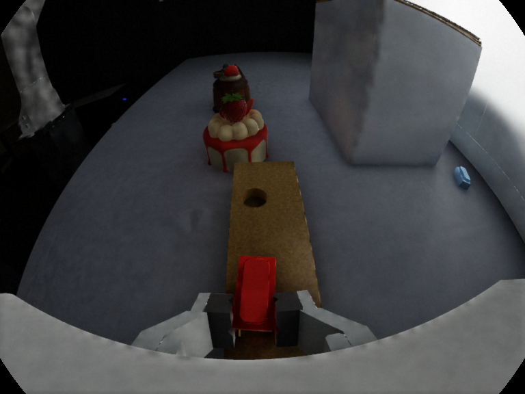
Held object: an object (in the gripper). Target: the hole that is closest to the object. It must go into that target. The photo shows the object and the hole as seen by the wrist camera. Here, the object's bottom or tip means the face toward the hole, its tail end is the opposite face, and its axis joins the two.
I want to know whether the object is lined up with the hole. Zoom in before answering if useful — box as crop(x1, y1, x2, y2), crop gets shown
crop(200, 260, 320, 380)
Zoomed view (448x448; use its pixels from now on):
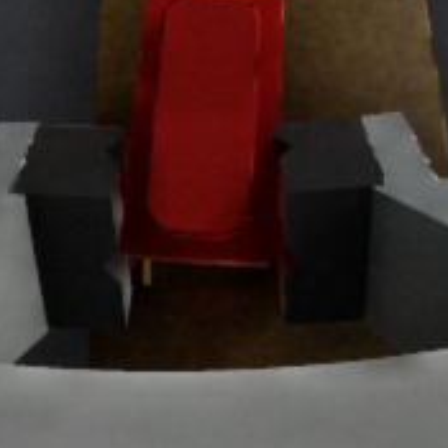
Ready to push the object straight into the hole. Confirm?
No. Swing the object's tail end 4° toward the top of the picture, pivoting on its bottom. Twist it 5° anticlockwise, as seen from its tail end. Move the object 1 mm toward the bottom of the picture. Then slide it straight in.
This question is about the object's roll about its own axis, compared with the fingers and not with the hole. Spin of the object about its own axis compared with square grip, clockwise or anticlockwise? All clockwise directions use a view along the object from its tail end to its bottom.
clockwise
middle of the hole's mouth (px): (210, 163)
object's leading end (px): (208, 136)
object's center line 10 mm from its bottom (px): (205, 118)
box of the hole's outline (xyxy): [143, 48, 285, 285]
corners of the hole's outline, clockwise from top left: (145, 52), (270, 48), (285, 281), (143, 285)
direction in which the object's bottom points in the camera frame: [0.00, 0.62, 0.79]
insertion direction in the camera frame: [0.01, 0.68, 0.74]
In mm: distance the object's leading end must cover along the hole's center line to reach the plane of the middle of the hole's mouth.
Unclear when looking along the axis: probably 7 to 18 mm. A look from the side would help.
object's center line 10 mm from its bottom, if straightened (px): (204, 111)
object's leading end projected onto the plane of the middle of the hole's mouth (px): (211, 157)
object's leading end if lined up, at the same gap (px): (207, 142)
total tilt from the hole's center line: 4°
